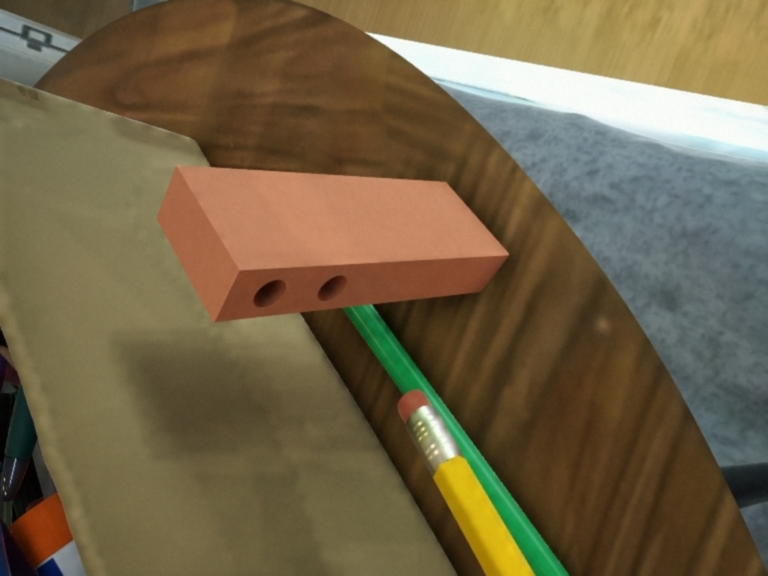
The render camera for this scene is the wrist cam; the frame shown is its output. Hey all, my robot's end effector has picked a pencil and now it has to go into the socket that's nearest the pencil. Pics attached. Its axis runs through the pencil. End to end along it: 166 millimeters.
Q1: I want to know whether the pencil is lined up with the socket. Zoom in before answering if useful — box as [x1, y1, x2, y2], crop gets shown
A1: [160, 216, 520, 576]
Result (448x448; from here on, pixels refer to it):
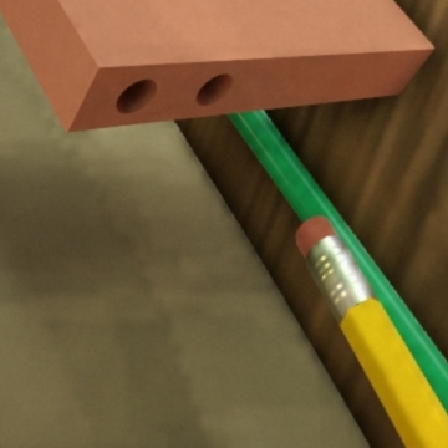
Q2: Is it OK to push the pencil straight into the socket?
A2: No. Swing the pencil's tail end 4 degrees right and 15 degrees farther from the camera, pivoting on its leading end. Then guide it straight in.
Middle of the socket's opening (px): (214, 90)
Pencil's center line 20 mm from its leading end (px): (364, 322)
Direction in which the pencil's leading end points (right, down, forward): [-0.39, -0.61, 0.68]
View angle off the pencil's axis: 56 degrees
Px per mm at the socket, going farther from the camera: 2.7
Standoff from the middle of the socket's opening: 32.9 mm
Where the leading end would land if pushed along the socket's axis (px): (215, 88)
